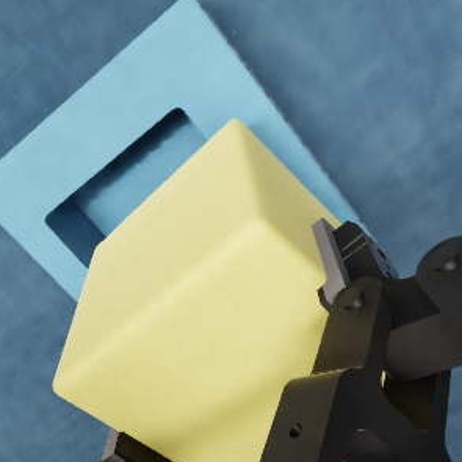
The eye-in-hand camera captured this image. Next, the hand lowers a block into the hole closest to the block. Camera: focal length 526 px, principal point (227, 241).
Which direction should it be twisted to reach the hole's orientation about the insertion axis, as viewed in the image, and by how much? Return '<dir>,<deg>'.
clockwise,5
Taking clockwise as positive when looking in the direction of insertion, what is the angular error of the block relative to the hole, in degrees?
-5°
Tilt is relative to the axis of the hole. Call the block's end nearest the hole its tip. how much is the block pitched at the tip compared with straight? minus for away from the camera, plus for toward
+9°
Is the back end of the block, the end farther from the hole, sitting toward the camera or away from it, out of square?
Away from it
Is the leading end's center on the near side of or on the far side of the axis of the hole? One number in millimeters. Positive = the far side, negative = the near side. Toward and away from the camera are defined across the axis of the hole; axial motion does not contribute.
-7.3
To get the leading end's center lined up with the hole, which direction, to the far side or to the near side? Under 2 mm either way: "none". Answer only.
far side
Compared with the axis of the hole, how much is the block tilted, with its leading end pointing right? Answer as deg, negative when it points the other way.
-6
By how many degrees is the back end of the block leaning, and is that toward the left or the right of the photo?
6°, toward the right.
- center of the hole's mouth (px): (167, 233)
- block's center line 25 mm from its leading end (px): (234, 288)
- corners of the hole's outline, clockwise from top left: (39, 219), (178, 104), (293, 248), (158, 343)
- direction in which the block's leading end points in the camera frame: [-0.05, -0.52, 0.85]
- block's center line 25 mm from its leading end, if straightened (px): (229, 276)
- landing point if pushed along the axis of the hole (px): (231, 230)
